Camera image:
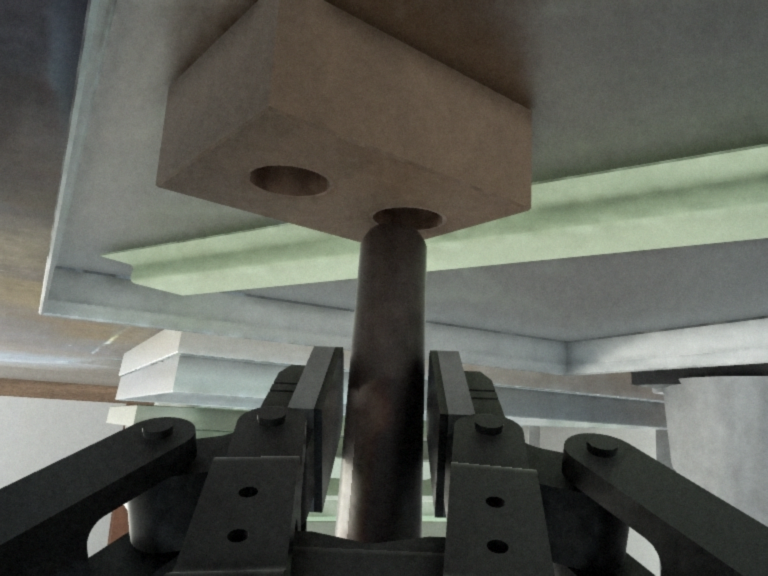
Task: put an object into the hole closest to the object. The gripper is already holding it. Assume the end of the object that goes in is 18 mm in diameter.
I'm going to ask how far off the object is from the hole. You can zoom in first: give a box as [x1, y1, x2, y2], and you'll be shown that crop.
[280, 170, 640, 530]
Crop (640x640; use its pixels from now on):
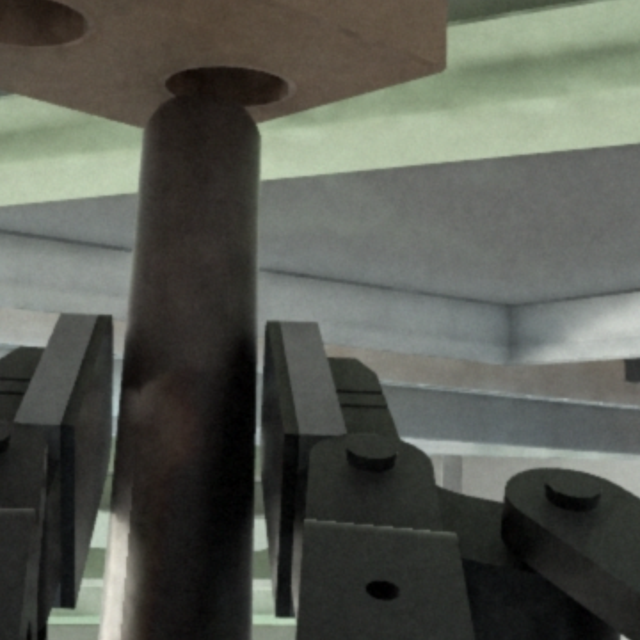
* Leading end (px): (202, 119)
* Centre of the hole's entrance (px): (227, 87)
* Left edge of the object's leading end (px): (148, 117)
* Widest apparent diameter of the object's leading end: 107 px
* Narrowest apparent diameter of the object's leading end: 56 px
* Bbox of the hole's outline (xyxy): [165, 66, 289, 106]
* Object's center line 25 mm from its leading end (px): (194, 269)
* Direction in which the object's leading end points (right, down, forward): [0.05, -0.89, 0.46]
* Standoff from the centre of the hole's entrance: 4.6 mm
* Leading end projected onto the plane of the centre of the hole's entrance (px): (204, 91)
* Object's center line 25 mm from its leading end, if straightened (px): (194, 282)
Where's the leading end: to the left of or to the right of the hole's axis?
Left
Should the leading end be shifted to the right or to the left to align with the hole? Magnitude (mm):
3.5 mm right
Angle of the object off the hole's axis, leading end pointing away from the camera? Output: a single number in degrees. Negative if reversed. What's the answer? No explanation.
15
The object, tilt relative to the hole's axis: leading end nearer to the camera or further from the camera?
Further
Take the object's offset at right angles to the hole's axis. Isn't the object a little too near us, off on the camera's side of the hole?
No
